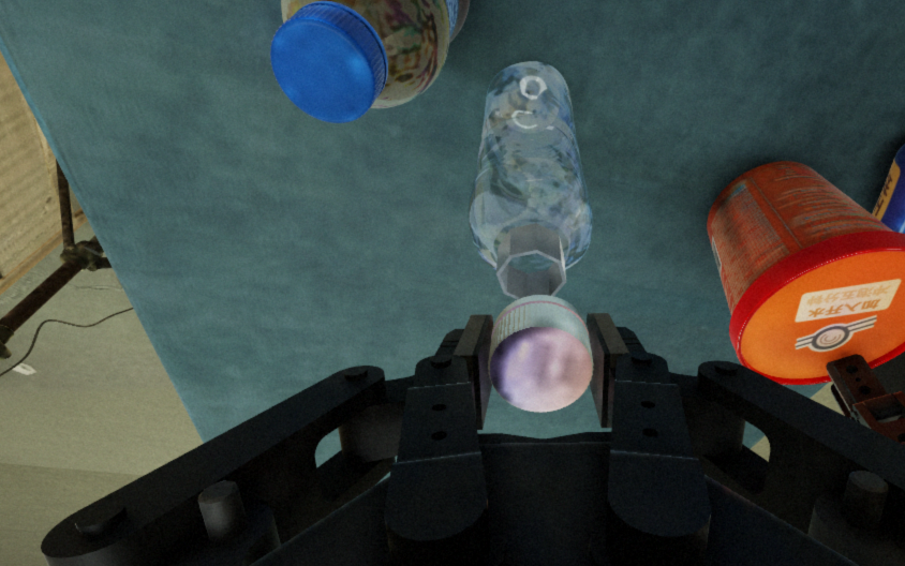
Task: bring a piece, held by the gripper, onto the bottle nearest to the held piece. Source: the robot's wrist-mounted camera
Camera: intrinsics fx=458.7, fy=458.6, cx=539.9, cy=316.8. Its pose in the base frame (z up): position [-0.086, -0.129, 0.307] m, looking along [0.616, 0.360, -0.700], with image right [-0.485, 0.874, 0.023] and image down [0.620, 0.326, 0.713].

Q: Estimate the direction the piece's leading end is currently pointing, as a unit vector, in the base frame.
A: [0.27, 0.16, -0.95]

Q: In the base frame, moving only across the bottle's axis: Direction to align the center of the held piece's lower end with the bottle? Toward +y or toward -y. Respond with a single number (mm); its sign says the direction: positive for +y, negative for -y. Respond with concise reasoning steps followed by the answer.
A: Move to the right ≈ -2.6 mm, along [-0.49, 0.87, 0.00]
Move away from the viewer ≈ -0.1 mm, along [0.87, 0.49, 0.00]
y: -2.6 × 0.87 + -0.1 × 0.49 = -2.3 mm
So: -2.3

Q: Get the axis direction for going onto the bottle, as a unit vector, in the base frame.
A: [0.00, 0.00, -1.00]

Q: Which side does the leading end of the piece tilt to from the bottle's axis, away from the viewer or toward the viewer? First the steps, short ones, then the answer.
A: If it were straight, the piece would be seen about 48° from end-on
It's seen about 30° from end-on
Its back end leans 48 - 30 = 18° toward the viewer, so its leading end points away from the viewer
So: Away

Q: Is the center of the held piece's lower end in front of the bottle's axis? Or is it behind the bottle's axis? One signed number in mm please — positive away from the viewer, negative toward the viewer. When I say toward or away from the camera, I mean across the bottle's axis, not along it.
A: 0.1
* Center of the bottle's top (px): (531, 278)
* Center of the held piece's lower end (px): (540, 338)
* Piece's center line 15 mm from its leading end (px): (540, 362)
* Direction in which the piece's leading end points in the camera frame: [-0.01, -0.46, 0.89]

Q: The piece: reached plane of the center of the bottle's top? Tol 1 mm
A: No
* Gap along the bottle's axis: 30.8 mm
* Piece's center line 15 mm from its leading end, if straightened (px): (541, 374)
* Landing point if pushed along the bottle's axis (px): (538, 278)
